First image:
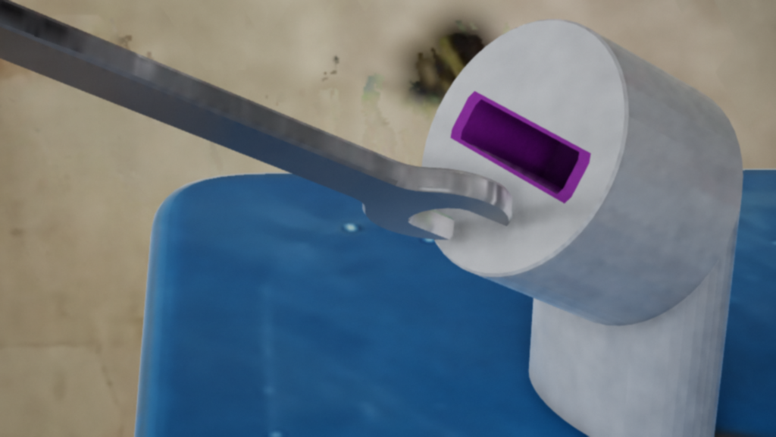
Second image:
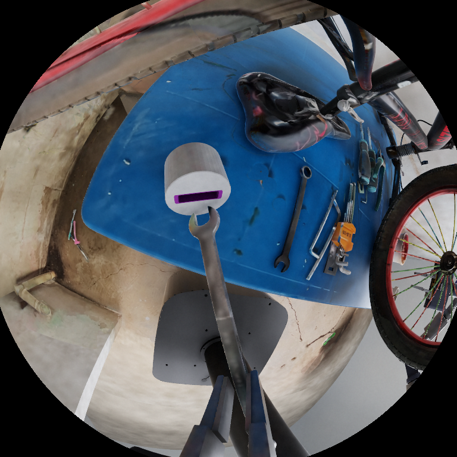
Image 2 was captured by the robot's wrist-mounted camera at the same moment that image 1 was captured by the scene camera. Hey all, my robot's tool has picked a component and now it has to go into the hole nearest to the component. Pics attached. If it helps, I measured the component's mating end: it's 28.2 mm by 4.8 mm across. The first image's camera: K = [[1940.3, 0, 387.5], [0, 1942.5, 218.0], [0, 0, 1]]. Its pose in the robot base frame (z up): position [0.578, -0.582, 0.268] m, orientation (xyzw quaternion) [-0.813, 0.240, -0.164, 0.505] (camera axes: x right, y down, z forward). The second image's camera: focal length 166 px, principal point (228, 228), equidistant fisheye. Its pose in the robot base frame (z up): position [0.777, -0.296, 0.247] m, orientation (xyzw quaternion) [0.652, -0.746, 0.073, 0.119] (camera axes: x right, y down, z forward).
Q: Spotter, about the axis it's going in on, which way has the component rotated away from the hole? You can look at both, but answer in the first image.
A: Counterclockwise

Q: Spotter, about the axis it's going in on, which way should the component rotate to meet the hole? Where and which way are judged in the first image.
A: Clockwise

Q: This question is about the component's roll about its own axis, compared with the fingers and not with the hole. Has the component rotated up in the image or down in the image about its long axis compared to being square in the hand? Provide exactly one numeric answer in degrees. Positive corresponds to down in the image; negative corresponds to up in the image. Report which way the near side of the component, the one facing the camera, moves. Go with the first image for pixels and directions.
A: -13.5

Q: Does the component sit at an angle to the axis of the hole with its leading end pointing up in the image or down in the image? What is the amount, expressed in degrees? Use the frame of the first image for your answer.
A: 1.2° up

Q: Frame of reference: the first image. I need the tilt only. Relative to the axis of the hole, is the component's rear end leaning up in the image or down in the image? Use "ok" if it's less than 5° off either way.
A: ok

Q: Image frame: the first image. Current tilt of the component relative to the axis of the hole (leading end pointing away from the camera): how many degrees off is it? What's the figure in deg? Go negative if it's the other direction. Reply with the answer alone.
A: -1.0

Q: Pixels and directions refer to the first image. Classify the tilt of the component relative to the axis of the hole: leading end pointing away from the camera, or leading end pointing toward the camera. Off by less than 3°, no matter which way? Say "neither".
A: neither
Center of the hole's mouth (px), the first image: (518, 145)
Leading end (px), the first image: (481, 222)
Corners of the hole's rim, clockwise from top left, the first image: (479, 98), (581, 153), (559, 195), (458, 137)
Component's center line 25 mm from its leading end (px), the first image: (389, 185)
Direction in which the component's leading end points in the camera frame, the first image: [0.71, 0.27, 0.65]
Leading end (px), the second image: (201, 210)
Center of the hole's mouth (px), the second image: (198, 196)
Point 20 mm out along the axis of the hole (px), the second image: (202, 218)
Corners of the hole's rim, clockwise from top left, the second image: (177, 195), (219, 190), (218, 198), (178, 202)
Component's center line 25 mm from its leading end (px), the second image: (206, 236)
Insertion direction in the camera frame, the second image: [-0.25, -0.86, 0.44]
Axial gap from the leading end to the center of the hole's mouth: 1.7 mm
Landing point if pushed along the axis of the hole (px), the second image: (201, 208)
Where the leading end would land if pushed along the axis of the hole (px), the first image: (486, 224)

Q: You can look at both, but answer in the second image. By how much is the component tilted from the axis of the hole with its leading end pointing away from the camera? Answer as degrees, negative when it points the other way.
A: -1.1

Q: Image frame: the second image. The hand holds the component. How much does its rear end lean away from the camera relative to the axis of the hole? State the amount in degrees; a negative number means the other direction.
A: 1.1

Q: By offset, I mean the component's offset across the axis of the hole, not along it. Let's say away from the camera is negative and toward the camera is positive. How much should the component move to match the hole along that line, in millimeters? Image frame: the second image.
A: +16.6 mm
